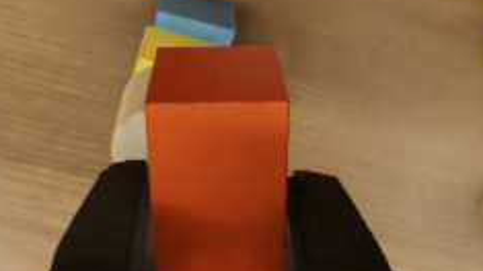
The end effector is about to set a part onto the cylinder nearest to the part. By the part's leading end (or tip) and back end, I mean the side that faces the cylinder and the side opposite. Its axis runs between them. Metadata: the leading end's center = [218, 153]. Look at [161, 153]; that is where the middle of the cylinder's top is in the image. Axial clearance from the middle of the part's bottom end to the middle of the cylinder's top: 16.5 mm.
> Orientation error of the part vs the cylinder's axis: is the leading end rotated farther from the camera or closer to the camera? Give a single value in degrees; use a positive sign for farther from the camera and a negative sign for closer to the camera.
+1

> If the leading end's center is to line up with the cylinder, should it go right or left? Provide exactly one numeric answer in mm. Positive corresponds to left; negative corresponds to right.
+15.7

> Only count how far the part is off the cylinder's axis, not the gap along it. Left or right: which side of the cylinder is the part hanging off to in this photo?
right

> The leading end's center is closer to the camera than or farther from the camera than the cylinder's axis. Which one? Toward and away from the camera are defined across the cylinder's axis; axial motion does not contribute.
Closer

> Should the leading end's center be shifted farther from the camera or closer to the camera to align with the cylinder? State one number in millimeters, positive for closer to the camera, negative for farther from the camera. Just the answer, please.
-12.1

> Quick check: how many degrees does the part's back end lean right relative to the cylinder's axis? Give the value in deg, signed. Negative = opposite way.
0

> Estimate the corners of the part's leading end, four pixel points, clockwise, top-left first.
[155, 46], [279, 44], [272, 245], [166, 246]

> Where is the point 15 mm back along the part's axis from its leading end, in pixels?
[219, 187]

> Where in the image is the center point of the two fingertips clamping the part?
[218, 191]

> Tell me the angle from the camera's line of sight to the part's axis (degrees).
32

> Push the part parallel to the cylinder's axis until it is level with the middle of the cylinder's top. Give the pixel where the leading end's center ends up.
[217, 121]

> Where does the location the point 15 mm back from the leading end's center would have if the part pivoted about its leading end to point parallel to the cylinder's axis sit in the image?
[218, 189]

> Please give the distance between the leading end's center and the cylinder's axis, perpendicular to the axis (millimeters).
19.8
